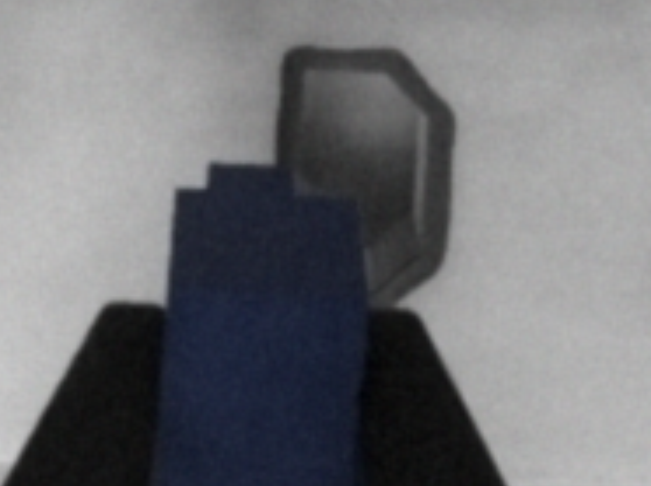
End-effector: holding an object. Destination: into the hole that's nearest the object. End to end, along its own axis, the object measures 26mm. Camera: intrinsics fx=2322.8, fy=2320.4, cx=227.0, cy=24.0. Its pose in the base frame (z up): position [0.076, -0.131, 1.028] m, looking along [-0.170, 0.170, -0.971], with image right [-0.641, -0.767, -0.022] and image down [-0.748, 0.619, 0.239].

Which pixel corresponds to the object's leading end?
[258, 267]
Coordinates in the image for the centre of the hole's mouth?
[362, 185]
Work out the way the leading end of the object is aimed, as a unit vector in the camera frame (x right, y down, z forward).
[0.01, -0.32, 0.95]
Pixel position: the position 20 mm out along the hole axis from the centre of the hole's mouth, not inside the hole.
[371, 272]
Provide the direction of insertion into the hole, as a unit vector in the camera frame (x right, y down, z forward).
[0.02, -0.24, 0.97]
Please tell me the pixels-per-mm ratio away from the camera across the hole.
12.1
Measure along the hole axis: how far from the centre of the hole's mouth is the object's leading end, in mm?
13.2 mm
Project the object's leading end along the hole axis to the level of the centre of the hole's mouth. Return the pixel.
[259, 211]
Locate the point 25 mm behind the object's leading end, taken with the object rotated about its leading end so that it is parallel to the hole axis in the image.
[254, 402]
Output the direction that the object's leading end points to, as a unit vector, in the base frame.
[0.07, -0.05, -1.00]
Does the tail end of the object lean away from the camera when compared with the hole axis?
yes
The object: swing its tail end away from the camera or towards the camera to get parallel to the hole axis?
towards
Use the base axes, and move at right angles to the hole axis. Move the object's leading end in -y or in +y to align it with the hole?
-y
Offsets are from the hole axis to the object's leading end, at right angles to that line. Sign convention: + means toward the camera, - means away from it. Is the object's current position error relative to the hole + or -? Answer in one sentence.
The error is -.
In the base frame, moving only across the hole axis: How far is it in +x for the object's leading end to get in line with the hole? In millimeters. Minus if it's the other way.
-3.5
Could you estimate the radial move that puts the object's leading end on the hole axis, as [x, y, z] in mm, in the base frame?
[-3.5, -7.6, 0.0]
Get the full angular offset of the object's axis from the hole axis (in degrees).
5°
